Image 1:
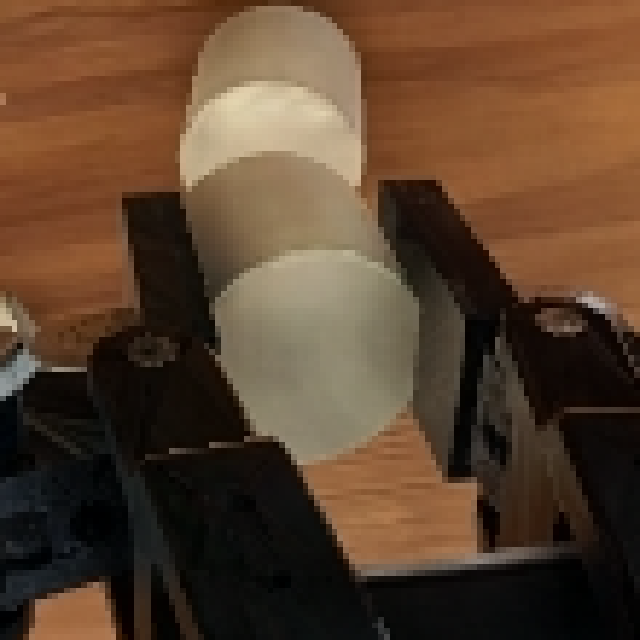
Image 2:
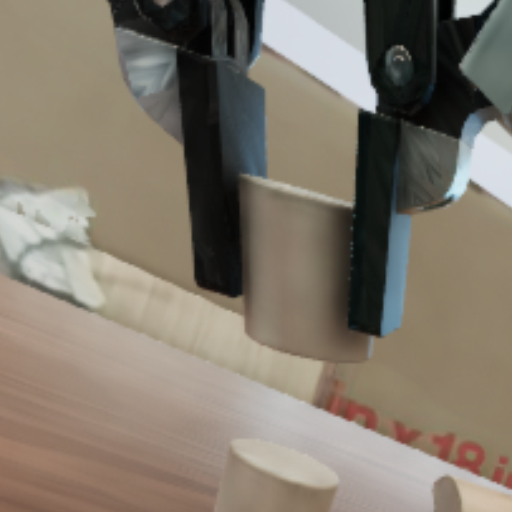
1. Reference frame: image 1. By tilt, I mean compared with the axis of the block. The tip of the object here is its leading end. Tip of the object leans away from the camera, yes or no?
Yes

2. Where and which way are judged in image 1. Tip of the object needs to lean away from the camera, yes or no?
No

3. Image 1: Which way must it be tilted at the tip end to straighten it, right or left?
right

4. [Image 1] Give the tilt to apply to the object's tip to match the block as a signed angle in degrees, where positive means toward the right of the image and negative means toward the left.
+11°

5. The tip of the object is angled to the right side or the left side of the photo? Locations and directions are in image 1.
It is angled to the left side.

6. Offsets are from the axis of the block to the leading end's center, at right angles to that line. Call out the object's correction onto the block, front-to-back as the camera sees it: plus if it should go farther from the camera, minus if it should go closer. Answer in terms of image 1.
+5.3 mm

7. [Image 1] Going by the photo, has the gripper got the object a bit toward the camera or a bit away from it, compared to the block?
A bit toward the camera, 5.3 mm.

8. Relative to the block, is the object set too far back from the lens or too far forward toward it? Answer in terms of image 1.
Too far forward toward the lens, 5.3 mm.
